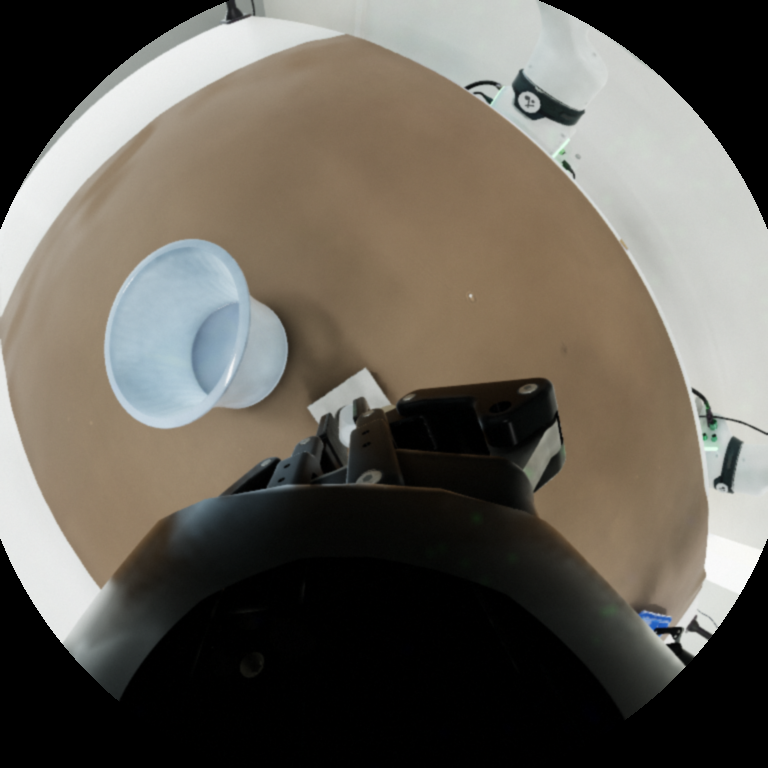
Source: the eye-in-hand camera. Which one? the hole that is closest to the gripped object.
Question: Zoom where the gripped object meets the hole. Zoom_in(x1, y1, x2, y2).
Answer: zoom_in(300, 360, 400, 460)
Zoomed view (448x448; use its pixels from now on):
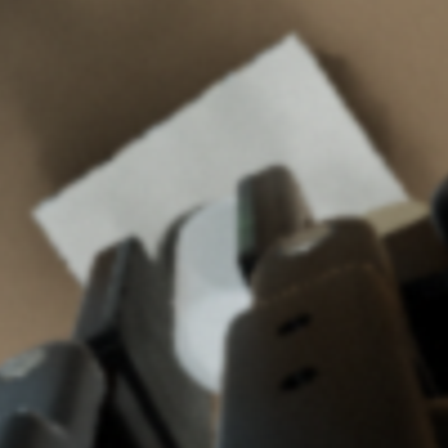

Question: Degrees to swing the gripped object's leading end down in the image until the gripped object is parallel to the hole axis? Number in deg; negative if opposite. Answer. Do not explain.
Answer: +14.3

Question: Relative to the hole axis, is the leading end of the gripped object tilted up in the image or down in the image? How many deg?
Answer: 14.3 degrees up

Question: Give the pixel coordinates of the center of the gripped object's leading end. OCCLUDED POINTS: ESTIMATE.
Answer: [235, 248]

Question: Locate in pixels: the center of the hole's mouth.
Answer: [216, 261]

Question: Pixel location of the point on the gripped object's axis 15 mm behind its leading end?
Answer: [237, 286]

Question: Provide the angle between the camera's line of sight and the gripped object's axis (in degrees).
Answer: 18.6

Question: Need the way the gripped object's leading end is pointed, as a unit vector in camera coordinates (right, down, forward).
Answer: [-0.13, -0.21, 0.97]

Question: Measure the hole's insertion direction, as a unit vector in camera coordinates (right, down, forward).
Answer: [-0.10, 0.04, 0.99]

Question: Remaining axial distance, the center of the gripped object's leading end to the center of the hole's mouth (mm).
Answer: Can't tell exactly when looking along the axis: roughly 0 to 14 mm. A side view would help.

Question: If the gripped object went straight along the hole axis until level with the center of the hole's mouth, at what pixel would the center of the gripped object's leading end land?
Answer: [235, 247]
